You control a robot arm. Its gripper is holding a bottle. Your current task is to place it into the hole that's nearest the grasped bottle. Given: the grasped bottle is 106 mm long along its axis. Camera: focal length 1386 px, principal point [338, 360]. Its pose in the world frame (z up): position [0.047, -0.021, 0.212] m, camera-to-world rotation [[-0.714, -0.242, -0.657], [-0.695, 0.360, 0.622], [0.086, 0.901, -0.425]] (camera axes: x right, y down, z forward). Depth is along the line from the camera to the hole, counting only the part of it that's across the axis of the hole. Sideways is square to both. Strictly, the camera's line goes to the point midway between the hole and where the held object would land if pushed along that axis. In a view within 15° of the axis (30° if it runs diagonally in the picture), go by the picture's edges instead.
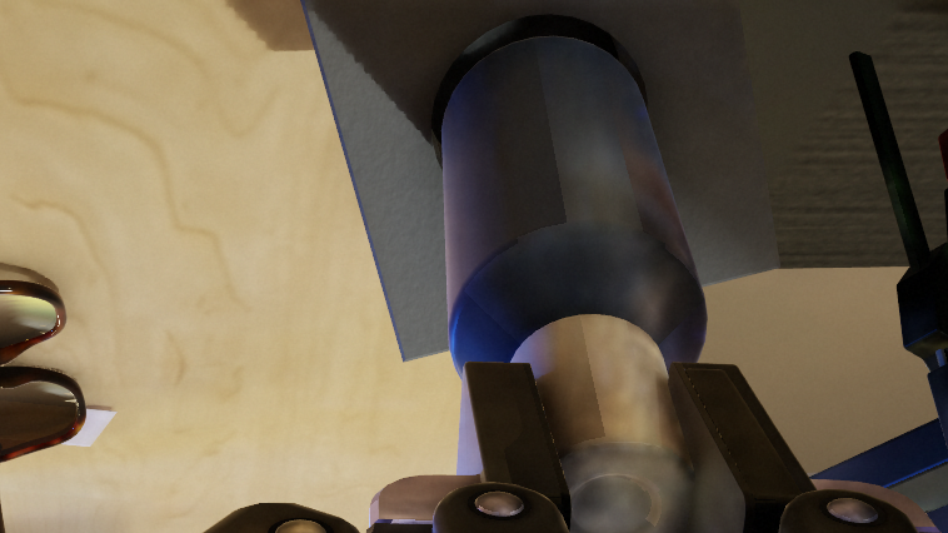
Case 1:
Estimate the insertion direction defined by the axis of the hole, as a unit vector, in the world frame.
[-0.51, 0.42, -0.75]
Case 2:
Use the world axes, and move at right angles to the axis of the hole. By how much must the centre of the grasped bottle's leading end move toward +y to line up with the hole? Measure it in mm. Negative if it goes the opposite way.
+0.1
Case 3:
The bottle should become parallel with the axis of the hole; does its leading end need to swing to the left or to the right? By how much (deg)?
6.3° left
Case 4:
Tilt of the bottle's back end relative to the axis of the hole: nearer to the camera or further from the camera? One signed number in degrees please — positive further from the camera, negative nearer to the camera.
+8.3
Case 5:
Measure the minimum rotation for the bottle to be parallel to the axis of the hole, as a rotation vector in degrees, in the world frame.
[8, 6, -2]
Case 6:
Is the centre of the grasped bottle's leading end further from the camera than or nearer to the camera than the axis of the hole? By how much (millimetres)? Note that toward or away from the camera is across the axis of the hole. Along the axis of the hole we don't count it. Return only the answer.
0.3 mm nearer
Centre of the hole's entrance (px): [539, 121]
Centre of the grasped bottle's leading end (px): [541, 125]
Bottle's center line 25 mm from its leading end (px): [555, 190]
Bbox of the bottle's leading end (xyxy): [444, 33, 641, 210]
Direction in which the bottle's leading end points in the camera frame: [0.03, -0.56, 0.83]
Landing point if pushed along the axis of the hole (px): [539, 120]
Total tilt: 10.4°
